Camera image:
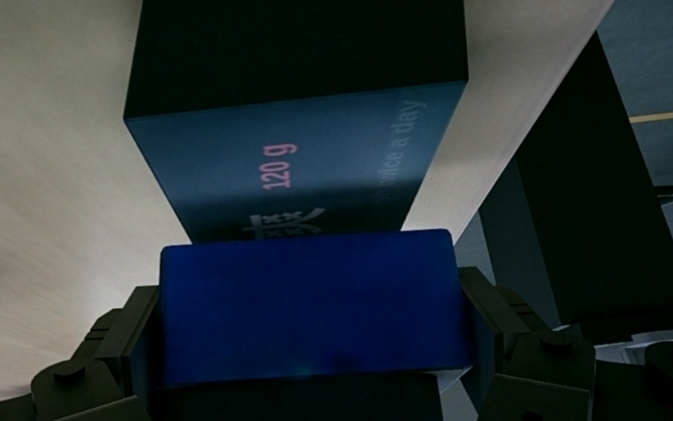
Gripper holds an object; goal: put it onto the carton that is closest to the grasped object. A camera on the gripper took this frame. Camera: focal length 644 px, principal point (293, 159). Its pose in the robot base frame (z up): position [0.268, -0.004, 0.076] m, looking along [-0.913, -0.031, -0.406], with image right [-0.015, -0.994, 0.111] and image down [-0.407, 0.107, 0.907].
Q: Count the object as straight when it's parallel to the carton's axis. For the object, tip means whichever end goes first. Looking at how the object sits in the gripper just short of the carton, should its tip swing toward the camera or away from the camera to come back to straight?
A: Its tip should swing 4° toward the camera.
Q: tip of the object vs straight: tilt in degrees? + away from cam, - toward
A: +4°
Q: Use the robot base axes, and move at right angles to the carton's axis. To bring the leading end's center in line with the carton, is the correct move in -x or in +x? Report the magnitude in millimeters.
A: +x, 0.3 mm
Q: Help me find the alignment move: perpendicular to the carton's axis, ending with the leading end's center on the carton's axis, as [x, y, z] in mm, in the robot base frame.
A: [0.3, 0.2, 0.0]
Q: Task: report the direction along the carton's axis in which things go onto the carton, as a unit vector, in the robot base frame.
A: [0.00, 0.00, -1.00]
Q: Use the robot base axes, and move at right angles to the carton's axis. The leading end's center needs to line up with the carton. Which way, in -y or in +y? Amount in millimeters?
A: +y, 0.2 mm
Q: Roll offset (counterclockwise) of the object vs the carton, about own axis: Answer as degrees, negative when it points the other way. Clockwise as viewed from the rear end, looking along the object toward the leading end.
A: 1
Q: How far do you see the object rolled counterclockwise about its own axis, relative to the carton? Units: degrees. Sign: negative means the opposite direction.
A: 1
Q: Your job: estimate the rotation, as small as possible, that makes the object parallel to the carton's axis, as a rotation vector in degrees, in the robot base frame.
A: [3, -4, 0]
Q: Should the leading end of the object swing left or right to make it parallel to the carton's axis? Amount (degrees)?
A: Left, 3°
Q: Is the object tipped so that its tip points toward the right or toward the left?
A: Its tip points toward the right.
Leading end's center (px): (304, 279)
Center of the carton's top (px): (300, 250)
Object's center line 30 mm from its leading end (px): (312, 401)
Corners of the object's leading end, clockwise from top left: (152, 243), (451, 224), (413, 304), (199, 318)
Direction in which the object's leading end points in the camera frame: [-0.05, -0.88, 0.47]
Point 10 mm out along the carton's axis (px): (304, 288)
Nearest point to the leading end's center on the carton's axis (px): (303, 279)
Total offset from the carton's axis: 0.3 mm
